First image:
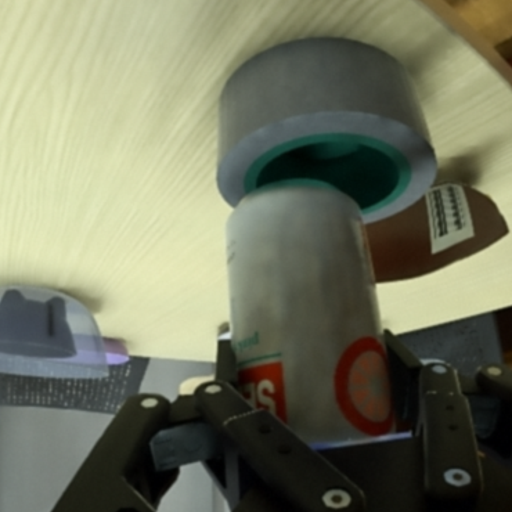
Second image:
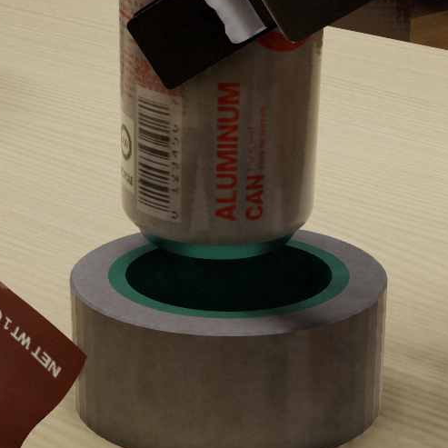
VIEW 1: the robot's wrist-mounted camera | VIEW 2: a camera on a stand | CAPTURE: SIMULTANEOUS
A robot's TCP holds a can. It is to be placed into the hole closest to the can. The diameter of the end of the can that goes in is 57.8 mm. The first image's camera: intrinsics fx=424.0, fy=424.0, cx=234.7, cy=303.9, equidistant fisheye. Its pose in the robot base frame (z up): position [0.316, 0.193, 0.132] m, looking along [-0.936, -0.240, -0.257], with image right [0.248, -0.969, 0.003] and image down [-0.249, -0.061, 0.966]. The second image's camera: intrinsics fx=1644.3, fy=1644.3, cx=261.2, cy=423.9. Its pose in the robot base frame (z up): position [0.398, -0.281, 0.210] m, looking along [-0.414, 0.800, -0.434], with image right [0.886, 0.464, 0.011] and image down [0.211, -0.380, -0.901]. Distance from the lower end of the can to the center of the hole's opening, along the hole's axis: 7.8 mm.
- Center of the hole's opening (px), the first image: [328, 184]
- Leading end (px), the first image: [290, 208]
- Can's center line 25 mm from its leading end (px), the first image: [298, 262]
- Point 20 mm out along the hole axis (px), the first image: [332, 227]
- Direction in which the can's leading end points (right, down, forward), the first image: [-0.06, -0.95, 0.30]
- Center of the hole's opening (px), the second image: [228, 273]
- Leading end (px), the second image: [216, 229]
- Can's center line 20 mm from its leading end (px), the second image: [218, 166]
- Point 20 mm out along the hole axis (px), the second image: [229, 208]
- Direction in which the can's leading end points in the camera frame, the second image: [-0.04, 0.87, 0.50]
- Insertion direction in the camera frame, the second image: [-0.01, 0.90, 0.43]
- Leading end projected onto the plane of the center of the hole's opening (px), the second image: [216, 253]
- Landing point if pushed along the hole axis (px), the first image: [289, 192]
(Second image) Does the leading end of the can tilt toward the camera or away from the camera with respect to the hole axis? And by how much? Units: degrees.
Away, 4°
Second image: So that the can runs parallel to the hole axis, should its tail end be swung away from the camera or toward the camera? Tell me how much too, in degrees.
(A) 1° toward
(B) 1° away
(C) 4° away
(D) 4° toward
C
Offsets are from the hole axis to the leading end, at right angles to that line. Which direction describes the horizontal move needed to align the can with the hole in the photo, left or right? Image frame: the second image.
Right
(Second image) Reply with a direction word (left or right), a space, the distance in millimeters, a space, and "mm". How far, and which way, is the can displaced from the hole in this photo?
left 3.6 mm
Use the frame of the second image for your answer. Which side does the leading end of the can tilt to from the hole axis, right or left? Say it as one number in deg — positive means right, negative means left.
-1
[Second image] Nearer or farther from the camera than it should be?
farther
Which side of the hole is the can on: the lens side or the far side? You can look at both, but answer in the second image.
the far side
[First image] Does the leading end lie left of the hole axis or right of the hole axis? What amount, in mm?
Left, 16.6 mm
